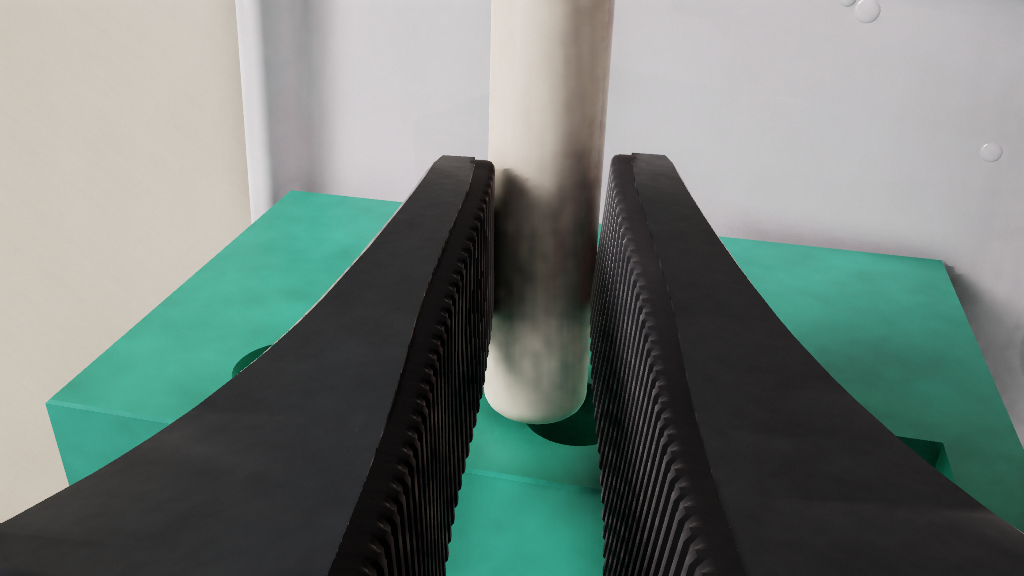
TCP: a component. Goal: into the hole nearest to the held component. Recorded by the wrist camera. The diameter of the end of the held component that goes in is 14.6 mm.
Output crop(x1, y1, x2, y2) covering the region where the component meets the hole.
crop(300, 20, 840, 560)
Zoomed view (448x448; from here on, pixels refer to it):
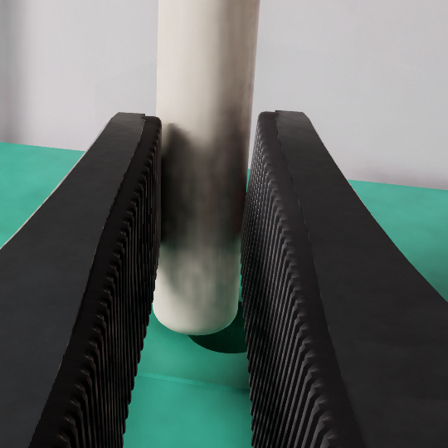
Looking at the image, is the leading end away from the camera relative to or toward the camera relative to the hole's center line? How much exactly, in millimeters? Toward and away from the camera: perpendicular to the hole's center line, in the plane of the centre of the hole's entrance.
0.3 mm away
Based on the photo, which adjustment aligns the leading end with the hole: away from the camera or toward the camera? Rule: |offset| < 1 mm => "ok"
ok
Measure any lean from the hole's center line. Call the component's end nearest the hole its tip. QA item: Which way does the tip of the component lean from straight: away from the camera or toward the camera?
The tip leans 5.4° toward the camera.
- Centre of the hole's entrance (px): x=228, y=325
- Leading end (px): x=194, y=318
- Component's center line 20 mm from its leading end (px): x=199, y=212
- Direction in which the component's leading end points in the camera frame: [-0.03, 0.92, 0.40]
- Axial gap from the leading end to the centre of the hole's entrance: 0.8 mm
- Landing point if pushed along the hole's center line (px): x=194, y=322
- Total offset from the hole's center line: 5.9 mm
